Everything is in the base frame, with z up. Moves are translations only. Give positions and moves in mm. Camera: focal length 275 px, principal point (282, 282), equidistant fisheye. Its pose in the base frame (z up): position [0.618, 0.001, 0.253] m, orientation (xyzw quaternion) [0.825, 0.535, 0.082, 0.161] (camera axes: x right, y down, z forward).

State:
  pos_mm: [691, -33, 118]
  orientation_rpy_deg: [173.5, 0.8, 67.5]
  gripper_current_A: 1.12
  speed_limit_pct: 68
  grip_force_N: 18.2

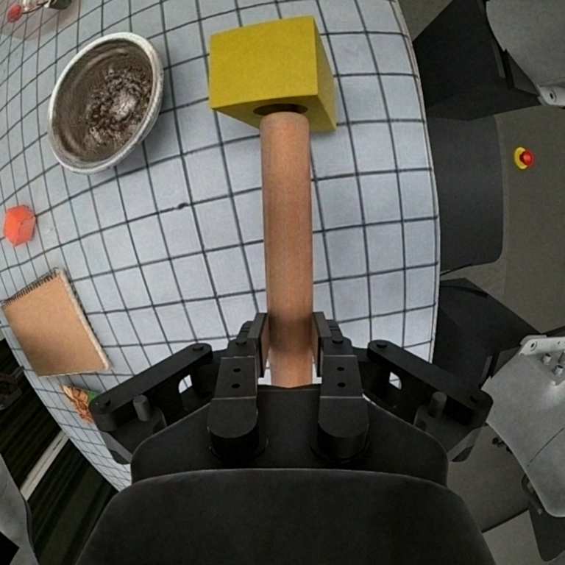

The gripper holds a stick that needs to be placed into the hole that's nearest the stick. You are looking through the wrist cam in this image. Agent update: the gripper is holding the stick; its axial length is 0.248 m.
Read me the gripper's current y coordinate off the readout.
-33 mm
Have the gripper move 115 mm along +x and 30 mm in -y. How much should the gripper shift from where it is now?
[115, -30, 0]
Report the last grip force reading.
18.2 N
